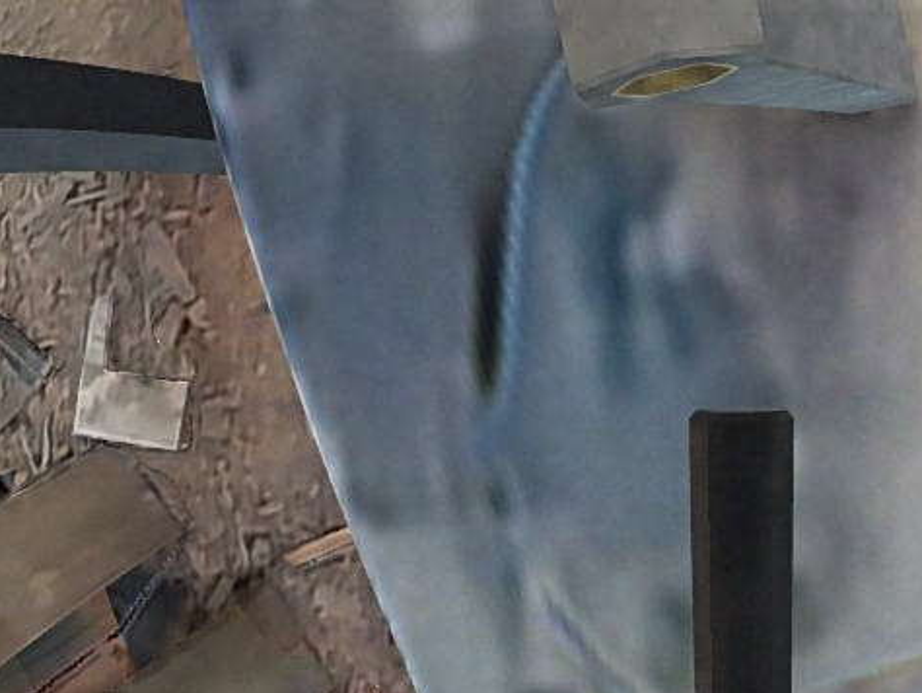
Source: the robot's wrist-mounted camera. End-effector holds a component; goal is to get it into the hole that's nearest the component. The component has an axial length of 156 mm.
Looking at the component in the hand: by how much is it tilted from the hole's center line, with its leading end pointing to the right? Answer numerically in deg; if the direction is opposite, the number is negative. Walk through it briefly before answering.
Leading end at (741, 409)
10 mm back along its center line: (742, 546)
If it were straight, that would be at (768, 540)
The difference has a component of 26.7 px to the left
At about 13.7 px/mm, that's 26.7 / 13.7 = 1.9 mm
Its rear end leans asin(1.9 / 10) = 11° that way, so its leading end points to the right
Final answer: 11
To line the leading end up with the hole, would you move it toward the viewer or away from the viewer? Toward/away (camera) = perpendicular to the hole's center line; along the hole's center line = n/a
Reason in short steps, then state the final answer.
Leading end at (741, 409), hole at (674, 80)
Gap along the axis ≈ 25.1 mm
Pushed straight in, it lands at (668, 67)
Its miss has a component of 14.1 px toward the viewer
Scale that way ≈ 2.82 px/mm
Offset = 14.1 / 2.82 = 5.0 mm
Final answer: Away
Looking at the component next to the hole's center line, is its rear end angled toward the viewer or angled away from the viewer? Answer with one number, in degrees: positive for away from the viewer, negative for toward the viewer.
-5
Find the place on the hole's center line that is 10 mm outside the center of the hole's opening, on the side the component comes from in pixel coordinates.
(701, 206)
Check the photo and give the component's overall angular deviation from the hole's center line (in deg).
12°
